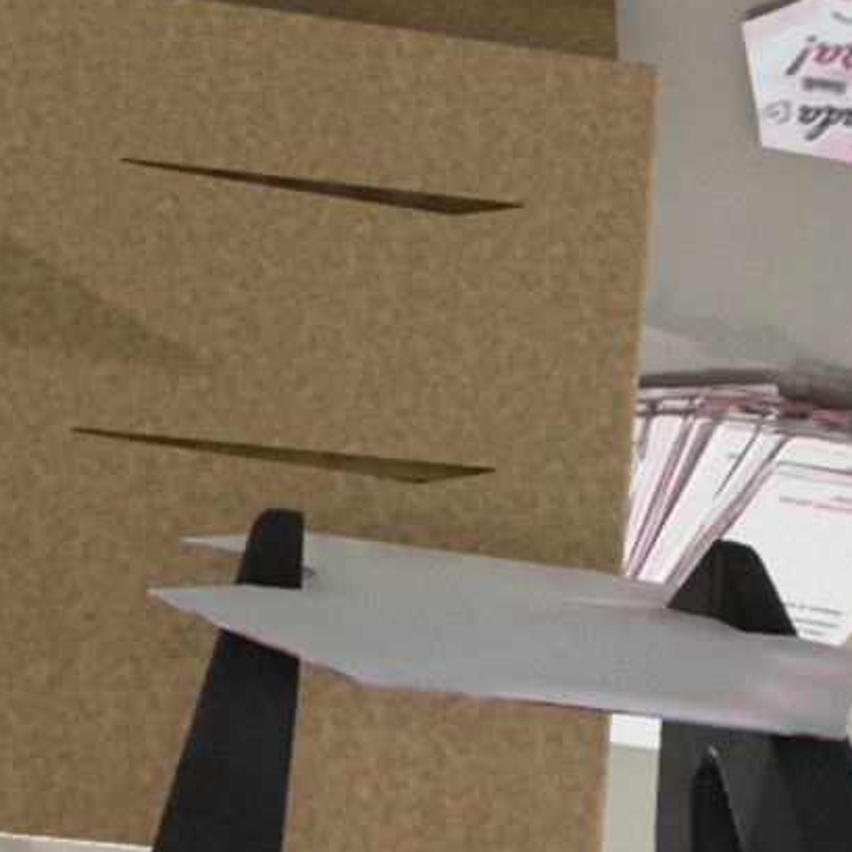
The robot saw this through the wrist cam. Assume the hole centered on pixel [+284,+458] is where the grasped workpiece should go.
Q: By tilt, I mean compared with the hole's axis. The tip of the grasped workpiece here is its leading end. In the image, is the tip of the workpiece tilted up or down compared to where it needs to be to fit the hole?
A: up
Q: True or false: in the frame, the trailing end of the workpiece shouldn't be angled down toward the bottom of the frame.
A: True
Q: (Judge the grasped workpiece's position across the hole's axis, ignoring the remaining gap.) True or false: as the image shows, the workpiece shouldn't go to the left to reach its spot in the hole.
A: False
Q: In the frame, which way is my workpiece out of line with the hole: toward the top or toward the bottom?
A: bottom
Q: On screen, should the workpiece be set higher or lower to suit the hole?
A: higher
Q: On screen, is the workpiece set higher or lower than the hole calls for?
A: lower
